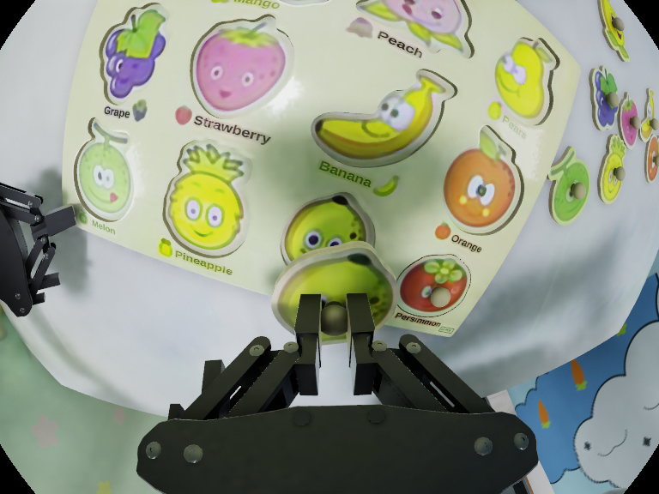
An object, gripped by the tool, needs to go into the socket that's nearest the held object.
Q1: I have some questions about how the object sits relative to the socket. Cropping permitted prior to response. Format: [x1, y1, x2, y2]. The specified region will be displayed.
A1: [220, 140, 510, 430]
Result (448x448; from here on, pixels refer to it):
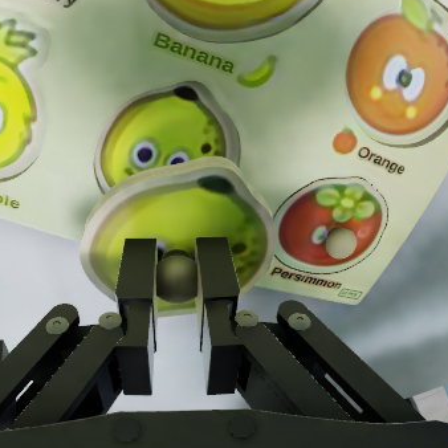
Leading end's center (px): x=177, y=247
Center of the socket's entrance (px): x=168, y=163
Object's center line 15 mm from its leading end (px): x=178, y=294
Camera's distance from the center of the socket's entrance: 13.9 cm
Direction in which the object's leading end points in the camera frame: [-0.01, -0.58, 0.81]
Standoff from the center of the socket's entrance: 42.1 mm
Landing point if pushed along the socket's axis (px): x=168, y=171
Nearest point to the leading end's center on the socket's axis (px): x=177, y=236
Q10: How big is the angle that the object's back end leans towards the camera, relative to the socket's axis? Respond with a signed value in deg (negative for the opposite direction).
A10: -9
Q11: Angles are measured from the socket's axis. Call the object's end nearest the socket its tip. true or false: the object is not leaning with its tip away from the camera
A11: true
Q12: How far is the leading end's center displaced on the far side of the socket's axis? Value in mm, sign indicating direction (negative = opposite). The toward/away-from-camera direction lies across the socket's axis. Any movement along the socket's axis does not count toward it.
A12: 3.2
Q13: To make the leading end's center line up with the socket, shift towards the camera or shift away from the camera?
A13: Towards
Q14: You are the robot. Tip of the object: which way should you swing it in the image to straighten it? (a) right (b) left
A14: b
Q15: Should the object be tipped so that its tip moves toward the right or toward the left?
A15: Its tip should move toward the left.
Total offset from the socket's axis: 3.2 mm
